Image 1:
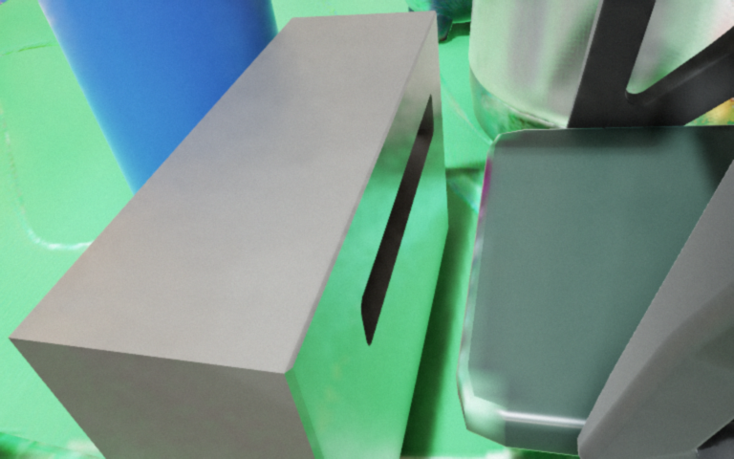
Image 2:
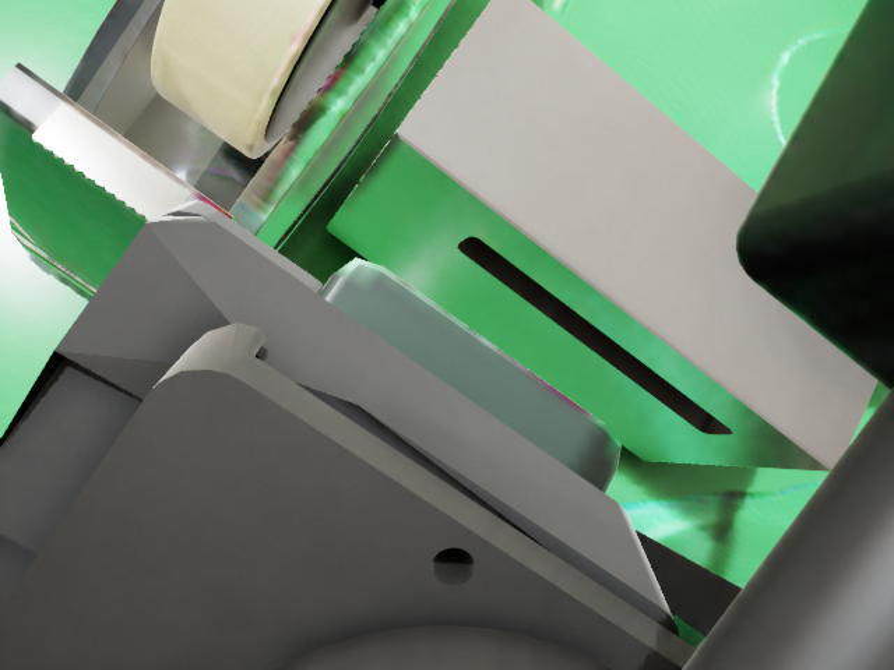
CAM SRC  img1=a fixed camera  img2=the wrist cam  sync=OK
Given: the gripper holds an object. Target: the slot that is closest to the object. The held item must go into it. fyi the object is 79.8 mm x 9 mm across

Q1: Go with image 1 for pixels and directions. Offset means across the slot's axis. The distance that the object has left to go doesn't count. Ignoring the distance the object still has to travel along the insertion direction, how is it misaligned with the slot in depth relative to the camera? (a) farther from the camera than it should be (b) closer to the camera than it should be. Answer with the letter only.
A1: b
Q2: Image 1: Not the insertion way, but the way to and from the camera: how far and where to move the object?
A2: 20.6 mm farther from the camera
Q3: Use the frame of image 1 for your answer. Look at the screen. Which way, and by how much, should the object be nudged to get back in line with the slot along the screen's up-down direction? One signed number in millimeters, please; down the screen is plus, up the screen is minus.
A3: -11.0 mm
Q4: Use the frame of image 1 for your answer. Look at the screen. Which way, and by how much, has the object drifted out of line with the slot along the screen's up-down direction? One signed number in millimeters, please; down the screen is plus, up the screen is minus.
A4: +11.0 mm
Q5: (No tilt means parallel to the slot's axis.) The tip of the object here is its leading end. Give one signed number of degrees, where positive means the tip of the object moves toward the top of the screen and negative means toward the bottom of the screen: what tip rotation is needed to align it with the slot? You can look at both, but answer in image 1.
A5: 2
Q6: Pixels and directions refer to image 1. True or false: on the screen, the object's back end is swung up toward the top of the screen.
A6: True
